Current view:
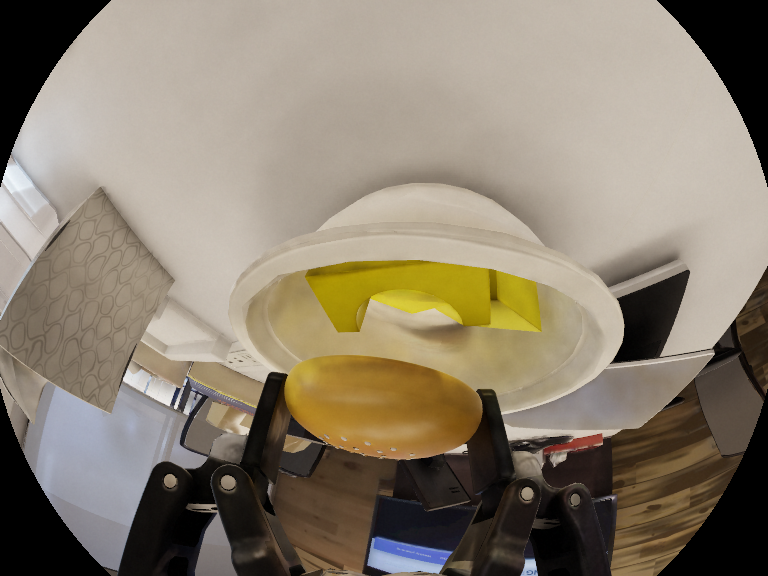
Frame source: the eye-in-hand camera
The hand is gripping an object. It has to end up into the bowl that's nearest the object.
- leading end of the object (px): [383, 400]
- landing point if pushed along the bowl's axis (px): [386, 375]
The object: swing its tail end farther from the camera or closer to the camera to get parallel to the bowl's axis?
farther
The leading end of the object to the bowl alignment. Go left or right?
right
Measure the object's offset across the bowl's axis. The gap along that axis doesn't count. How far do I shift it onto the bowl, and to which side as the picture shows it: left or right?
13.3 mm to the right
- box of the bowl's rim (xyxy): [245, 261, 600, 415]
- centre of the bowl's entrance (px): [419, 380]
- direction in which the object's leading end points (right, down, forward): [0.16, -0.72, 0.68]
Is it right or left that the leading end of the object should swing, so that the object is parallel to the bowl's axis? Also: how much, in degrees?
left, 1°
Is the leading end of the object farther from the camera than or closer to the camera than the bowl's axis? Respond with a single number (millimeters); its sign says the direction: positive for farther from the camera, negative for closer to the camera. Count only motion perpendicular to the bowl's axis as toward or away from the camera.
-2.8
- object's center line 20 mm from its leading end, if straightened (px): [375, 451]
